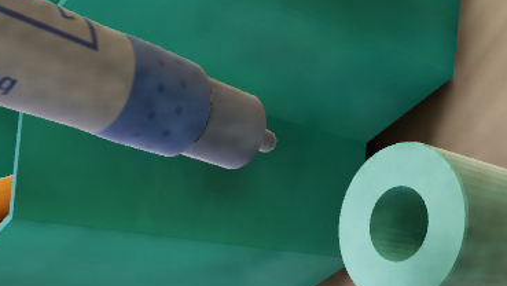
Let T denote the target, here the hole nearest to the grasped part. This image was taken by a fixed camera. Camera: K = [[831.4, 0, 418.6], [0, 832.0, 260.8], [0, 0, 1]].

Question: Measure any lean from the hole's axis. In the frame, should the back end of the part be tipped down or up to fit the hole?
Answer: down

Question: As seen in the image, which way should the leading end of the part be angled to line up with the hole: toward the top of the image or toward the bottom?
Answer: top

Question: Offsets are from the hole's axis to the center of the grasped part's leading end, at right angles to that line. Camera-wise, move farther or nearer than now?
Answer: Farther

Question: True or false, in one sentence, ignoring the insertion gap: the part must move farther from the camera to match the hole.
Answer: True, it must move farther from the camera.

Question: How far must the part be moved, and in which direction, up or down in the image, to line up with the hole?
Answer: 8.1 mm down

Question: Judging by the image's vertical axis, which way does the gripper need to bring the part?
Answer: Down

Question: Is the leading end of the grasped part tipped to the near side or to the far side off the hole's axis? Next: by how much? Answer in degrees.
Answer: far side, 2°
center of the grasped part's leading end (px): (273, 143)
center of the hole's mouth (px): (398, 223)
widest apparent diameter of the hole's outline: 77 px
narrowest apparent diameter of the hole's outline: 58 px
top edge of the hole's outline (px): (406, 185)
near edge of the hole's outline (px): (427, 230)
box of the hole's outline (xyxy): [369, 185, 428, 261]
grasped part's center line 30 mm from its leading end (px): (78, 72)
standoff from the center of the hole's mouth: 34.1 mm
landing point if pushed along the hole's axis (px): (423, 181)
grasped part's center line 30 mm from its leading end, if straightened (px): (69, 92)
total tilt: 5°
